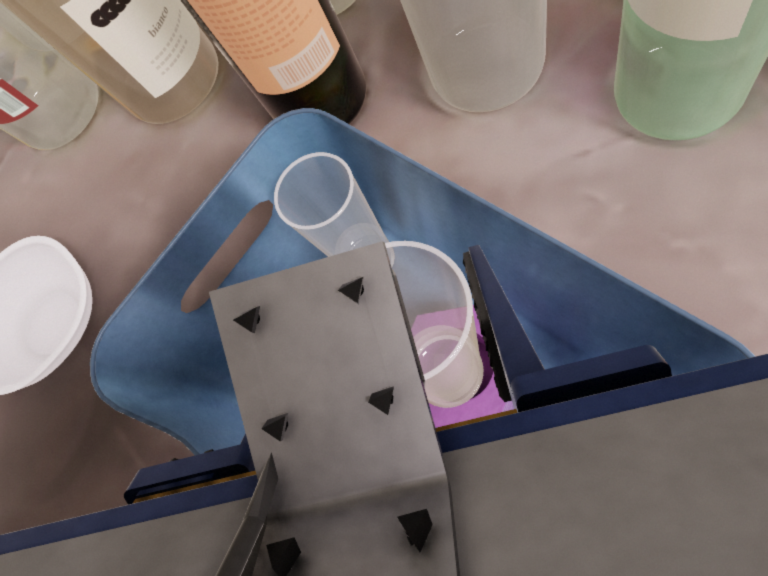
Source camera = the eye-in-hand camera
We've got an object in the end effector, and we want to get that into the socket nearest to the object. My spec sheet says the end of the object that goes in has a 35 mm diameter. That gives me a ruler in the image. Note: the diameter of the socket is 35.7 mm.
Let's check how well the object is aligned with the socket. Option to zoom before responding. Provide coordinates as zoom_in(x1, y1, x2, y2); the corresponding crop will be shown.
zoom_in(380, 280, 560, 460)
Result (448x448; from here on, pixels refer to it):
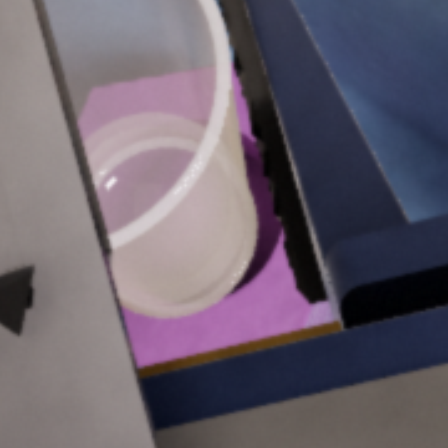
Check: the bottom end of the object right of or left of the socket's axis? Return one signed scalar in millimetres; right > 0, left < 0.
-3.8
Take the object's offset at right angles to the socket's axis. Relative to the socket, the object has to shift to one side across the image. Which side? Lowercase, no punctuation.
right
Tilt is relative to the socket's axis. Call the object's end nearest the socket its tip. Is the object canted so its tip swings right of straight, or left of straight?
Left
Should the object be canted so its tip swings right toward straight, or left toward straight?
Right
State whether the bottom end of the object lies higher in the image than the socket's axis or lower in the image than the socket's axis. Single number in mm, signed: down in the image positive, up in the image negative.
3.9
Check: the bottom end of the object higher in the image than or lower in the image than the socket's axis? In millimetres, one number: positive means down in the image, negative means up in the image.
3.9
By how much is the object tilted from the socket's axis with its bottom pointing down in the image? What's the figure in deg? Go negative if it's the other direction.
-1
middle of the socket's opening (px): x=189, y=209
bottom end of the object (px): x=166, y=226
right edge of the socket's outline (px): x=283, y=203
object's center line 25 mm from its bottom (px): x=145, y=201
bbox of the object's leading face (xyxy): [77, 138, 257, 318]
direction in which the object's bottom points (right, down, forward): [0.25, 0.31, 0.92]
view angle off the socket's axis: 15°
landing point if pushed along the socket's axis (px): x=170, y=230
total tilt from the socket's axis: 2°
